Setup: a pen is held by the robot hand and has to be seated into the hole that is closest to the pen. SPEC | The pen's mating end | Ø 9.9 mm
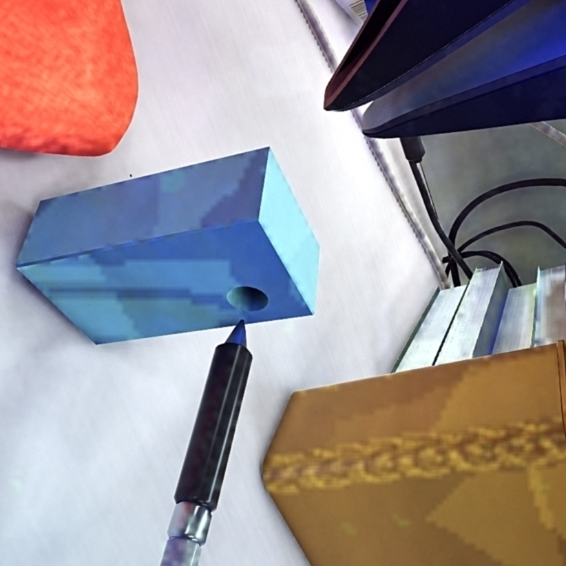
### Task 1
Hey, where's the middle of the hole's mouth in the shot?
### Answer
(247, 299)
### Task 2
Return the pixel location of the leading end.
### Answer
(242, 320)
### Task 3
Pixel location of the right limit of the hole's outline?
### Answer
(268, 302)
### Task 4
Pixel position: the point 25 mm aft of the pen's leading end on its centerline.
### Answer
(221, 402)
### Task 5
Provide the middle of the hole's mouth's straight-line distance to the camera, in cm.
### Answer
18.1 cm
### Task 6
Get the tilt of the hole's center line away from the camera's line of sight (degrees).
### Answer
55
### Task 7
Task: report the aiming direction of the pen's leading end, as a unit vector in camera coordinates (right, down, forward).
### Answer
[0.20, -0.80, 0.57]
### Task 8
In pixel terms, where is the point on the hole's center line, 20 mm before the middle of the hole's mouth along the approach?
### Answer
(237, 366)
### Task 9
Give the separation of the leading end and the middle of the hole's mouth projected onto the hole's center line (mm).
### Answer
0.8
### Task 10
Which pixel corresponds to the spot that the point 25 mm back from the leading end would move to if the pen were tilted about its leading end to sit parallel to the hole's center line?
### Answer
(229, 404)
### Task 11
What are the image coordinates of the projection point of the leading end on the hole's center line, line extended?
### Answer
(247, 301)
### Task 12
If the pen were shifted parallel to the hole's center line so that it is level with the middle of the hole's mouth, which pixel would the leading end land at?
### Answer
(242, 318)
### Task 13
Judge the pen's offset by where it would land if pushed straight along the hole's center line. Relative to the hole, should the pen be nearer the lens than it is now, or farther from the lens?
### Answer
Nearer
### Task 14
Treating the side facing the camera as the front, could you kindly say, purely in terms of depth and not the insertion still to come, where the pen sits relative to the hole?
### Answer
Behind it
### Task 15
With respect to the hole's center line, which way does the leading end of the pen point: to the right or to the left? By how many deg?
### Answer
5° right
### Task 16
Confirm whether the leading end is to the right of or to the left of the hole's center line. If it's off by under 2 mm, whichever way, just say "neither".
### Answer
neither
